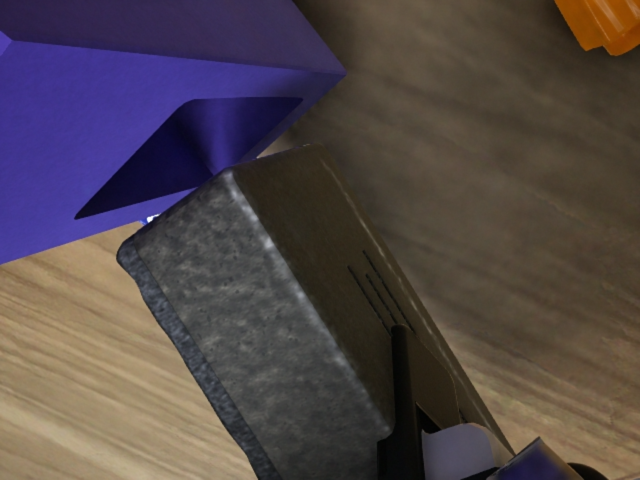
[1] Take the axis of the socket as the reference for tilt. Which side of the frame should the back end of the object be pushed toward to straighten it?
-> Right

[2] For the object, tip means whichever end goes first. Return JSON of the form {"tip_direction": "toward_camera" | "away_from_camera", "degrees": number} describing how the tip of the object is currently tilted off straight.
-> {"tip_direction": "toward_camera", "degrees": 4}

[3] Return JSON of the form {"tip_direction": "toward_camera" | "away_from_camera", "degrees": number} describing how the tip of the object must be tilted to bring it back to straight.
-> {"tip_direction": "away_from_camera", "degrees": 4}

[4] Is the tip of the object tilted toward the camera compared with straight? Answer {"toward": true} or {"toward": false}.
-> {"toward": true}

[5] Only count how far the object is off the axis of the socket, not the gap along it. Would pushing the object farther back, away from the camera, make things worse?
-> Yes

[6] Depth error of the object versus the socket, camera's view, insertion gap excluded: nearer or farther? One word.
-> farther

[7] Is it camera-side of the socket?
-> No.
